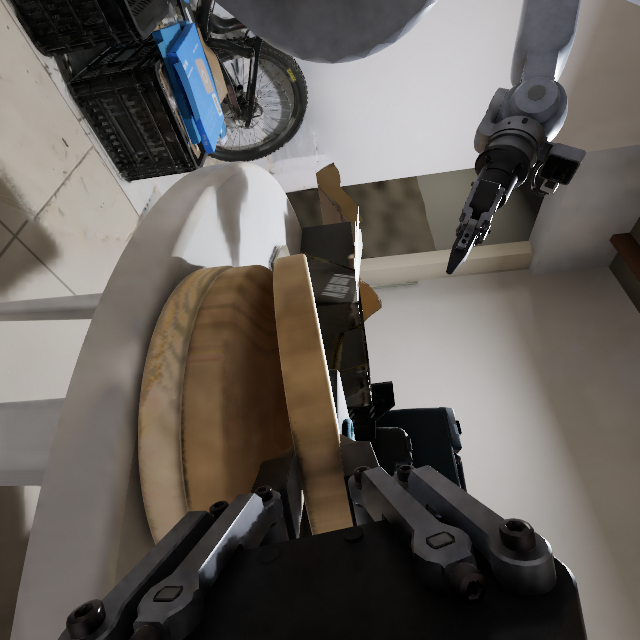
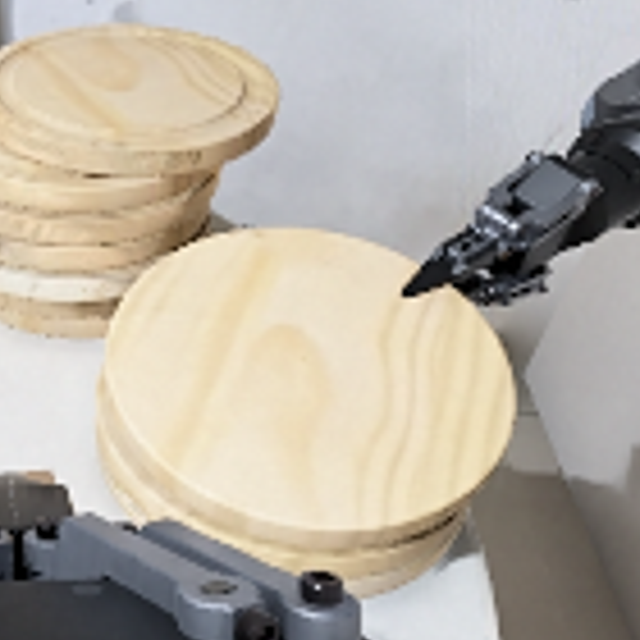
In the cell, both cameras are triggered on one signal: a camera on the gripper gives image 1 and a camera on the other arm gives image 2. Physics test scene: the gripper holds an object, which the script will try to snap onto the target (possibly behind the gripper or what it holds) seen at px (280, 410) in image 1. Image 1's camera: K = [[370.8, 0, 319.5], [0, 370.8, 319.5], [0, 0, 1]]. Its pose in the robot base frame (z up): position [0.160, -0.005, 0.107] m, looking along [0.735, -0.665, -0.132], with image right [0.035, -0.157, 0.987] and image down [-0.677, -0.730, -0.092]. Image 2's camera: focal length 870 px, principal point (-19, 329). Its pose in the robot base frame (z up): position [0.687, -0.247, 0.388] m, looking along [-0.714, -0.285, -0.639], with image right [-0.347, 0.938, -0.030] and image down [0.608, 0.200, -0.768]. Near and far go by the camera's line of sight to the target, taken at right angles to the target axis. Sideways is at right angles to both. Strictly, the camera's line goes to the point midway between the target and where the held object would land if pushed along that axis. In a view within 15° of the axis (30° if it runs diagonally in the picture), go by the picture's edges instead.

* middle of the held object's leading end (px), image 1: (306, 407)
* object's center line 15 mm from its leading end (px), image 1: (327, 403)
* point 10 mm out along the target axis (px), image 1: (293, 409)
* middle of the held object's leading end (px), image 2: (294, 377)
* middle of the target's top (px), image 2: (279, 403)
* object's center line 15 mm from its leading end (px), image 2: (299, 360)
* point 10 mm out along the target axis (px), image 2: (283, 390)
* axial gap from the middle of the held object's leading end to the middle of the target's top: 20 mm
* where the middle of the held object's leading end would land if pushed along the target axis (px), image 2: (287, 403)
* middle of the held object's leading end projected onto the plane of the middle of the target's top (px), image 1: (278, 409)
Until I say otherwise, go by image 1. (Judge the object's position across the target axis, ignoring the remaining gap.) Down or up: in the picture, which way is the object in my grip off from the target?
up
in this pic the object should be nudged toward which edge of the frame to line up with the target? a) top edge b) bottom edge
b
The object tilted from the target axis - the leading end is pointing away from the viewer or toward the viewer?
toward
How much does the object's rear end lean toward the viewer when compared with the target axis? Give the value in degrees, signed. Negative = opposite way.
-6
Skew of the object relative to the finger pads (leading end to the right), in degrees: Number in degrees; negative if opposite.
-90
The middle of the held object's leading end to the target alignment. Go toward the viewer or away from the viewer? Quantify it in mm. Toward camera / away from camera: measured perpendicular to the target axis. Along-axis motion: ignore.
Can't tell exactly from this view: somewhere between 5 mm toward and 7 mm away. A closer look or another angle would help.
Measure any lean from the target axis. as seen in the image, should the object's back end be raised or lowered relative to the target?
it should be lowered.
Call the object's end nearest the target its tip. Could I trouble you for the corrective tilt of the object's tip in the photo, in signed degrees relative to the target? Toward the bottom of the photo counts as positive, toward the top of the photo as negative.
-7°
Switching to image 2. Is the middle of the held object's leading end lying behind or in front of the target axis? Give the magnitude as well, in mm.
behind, 2 mm
